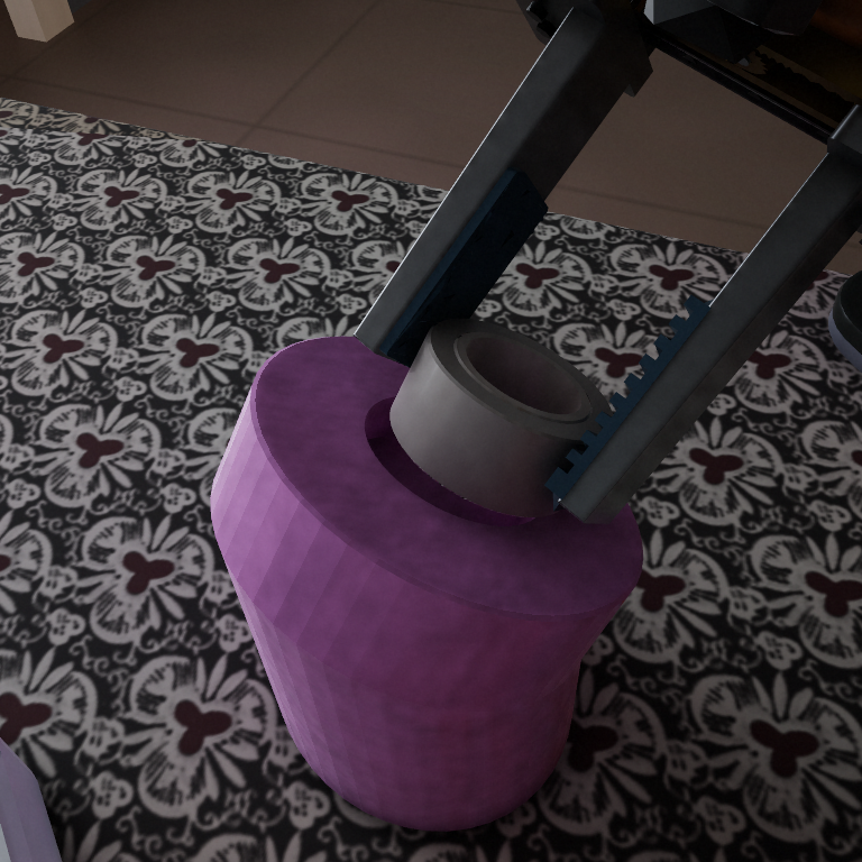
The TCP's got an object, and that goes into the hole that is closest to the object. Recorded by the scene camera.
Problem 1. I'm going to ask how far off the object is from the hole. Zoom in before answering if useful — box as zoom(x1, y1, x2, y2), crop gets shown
zoom(320, 330, 650, 660)
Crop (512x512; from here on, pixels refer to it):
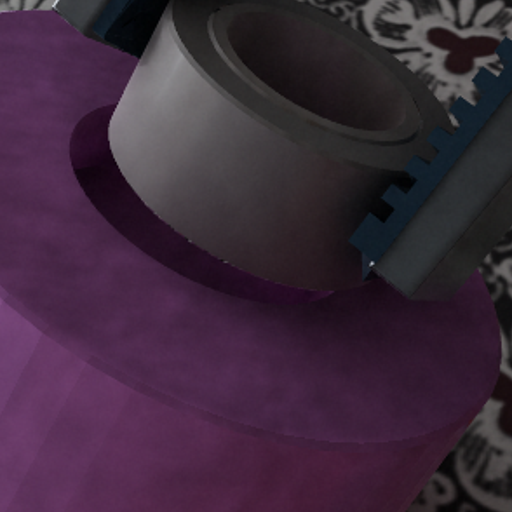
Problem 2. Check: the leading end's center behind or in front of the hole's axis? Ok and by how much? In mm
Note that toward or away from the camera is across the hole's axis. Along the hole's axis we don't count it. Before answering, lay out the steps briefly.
Leading end at (249, 187), hole at (212, 197)
Gap along the axis ≈ 4.6 mm
Pushed straight in, it lands at (234, 214)
Its miss has a component of 4.6 px toward the viewer
Scale that way ≈ 3.79 px/mm
Offset = 4.6 / 3.79 = 1.2 mm
Answer: 1.2 mm in front
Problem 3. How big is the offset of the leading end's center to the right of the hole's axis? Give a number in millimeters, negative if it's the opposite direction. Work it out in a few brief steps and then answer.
Leading end at (249, 187), hole at (212, 197)
Gap along the axis ≈ 4.6 mm
Pushed straight in, it lands at (234, 214)
Its miss has a component of 27.4 px to the right
Scale that way ≈ 7.72 px/mm
Offset = 27.4 / 7.72 = 3.5 mm
Answer: 3.5
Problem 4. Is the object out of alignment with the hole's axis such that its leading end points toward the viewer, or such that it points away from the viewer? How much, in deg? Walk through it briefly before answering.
If it were straight, the object would be seen about 62° from end-on
It's seen about 62° from end-on
Its back end leans 62 - 62 = 0°
Answer: 0°
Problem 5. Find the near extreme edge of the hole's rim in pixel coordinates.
(170, 269)
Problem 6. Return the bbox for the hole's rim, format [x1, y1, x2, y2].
[69, 102, 348, 304]
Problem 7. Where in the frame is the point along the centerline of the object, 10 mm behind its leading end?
(284, 126)
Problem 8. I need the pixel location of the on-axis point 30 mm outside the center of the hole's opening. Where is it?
(318, 7)
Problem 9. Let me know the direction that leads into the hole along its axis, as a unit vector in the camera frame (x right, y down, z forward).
[-0.41, 0.77, 0.48]
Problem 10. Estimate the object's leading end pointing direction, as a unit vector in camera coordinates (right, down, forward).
[-0.41, 0.78, 0.47]
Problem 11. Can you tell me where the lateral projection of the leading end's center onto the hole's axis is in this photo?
(227, 170)
